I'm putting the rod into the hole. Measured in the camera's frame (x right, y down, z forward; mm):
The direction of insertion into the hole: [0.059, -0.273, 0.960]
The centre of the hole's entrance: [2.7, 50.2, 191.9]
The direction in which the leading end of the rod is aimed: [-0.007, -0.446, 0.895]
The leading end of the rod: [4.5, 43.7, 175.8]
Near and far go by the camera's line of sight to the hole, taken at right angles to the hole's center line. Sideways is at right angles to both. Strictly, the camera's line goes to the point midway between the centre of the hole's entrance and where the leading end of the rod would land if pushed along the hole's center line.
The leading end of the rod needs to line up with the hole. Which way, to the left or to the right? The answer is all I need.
left
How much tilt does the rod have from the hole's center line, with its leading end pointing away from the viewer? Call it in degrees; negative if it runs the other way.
-10
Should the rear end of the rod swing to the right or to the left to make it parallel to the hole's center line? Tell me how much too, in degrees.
4° left
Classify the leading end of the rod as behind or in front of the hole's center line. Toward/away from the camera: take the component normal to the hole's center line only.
in front
